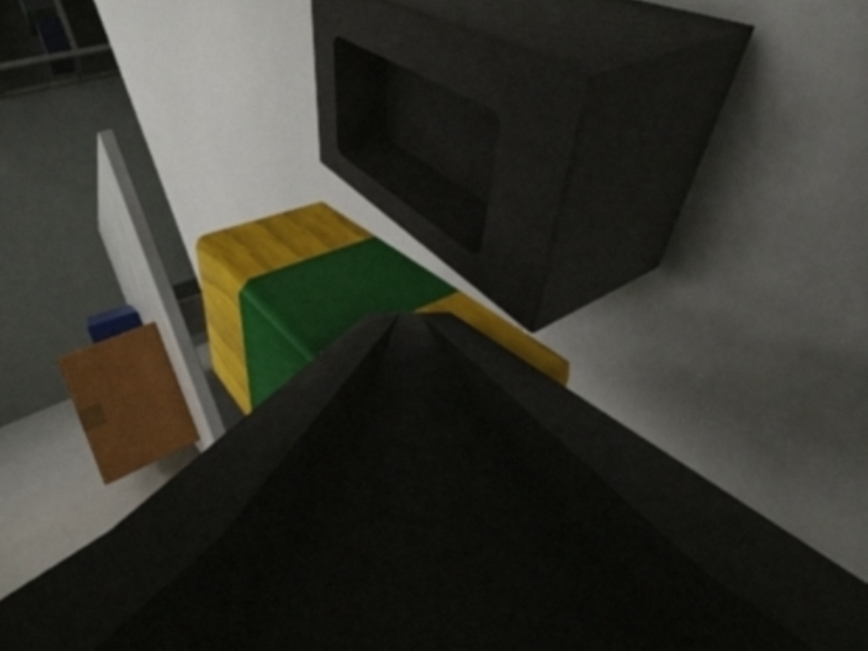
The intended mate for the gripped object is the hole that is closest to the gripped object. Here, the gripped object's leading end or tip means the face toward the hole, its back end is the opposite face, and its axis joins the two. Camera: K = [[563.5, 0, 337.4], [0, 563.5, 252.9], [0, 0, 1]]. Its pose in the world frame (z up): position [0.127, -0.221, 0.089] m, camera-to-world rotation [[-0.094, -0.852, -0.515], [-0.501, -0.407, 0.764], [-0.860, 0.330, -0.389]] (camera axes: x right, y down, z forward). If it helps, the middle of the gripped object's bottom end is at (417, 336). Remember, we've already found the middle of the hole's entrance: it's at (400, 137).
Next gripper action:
Swing the gripped object's back end 6° away from the viewer, pivoting on its leading end. Twist it 5° clockwise, as seen from its back end. Move the gripped object 3.0 cm toward the top of the picture and 1.9 cm away from the viewer. Then slide it straight in.

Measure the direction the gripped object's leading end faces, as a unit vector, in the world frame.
[-0.09, 0.07, -0.99]

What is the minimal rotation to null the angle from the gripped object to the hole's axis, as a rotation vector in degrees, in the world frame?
[-4, -5, 0]

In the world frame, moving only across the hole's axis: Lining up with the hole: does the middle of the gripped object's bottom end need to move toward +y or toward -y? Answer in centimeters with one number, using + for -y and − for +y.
-3.2

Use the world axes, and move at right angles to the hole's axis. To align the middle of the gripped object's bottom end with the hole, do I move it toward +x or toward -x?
+x

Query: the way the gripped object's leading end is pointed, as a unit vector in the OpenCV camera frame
[0.83, -0.28, 0.48]

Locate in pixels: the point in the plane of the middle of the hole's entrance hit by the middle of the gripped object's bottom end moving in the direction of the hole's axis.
(528, 282)
